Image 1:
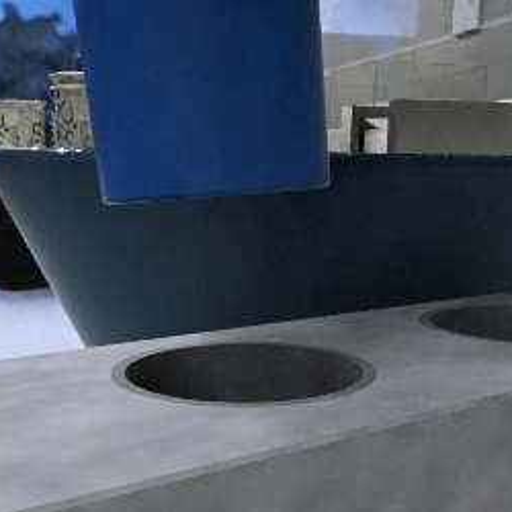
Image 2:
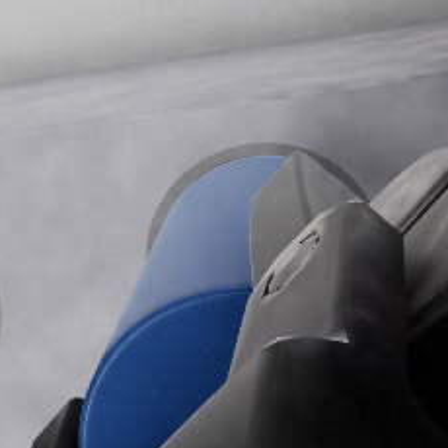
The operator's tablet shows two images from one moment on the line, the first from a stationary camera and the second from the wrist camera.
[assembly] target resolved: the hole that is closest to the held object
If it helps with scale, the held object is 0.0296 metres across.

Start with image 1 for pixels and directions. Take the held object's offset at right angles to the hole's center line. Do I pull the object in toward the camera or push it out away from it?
Pull it in toward the camera, 6.1 mm.
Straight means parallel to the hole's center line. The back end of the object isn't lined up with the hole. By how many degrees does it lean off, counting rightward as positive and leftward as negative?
-5°
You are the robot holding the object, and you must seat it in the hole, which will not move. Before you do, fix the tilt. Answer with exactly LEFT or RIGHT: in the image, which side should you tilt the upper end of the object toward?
RIGHT
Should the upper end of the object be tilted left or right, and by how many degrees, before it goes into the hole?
Right, 5 degrees
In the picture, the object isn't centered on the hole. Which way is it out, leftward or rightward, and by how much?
Leftward, 3.2 mm
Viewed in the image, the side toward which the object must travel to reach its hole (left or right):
Right
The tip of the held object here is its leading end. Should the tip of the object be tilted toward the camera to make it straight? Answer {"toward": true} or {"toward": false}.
{"toward": false}
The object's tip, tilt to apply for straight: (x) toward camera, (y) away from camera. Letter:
y
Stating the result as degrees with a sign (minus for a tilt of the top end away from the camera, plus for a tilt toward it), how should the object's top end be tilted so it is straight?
+3°
